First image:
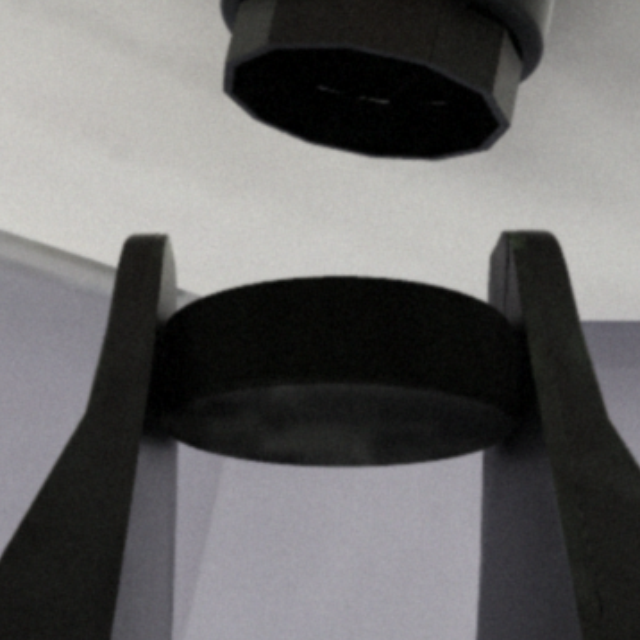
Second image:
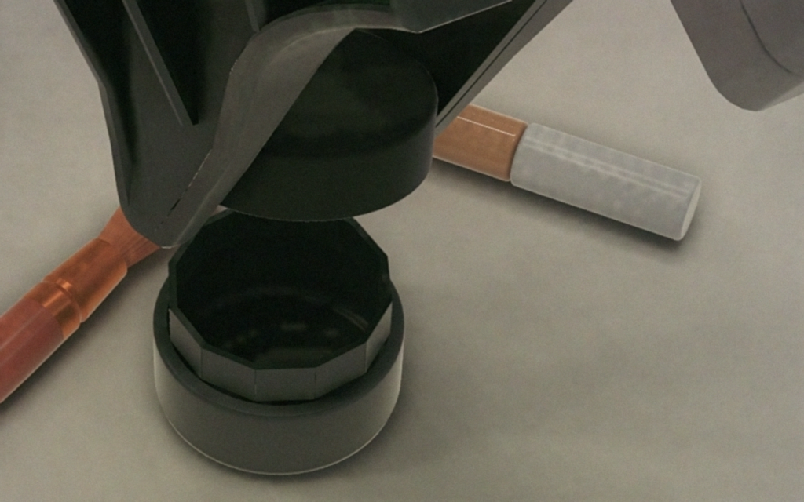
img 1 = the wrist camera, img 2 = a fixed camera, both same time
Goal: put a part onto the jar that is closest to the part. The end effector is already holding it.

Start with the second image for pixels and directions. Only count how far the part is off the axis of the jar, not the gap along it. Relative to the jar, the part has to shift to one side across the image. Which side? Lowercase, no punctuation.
left
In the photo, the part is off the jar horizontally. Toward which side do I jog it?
The left side
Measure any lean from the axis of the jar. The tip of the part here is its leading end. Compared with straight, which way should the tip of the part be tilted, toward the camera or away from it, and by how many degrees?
Away from the camera, 16.2°
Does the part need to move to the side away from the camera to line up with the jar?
No
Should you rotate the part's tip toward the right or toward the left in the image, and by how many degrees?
Toward the right, 2.0°
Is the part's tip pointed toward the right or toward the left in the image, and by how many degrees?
Toward the left, 2.0°
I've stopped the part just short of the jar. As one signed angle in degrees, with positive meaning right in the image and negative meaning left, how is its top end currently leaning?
2.0°
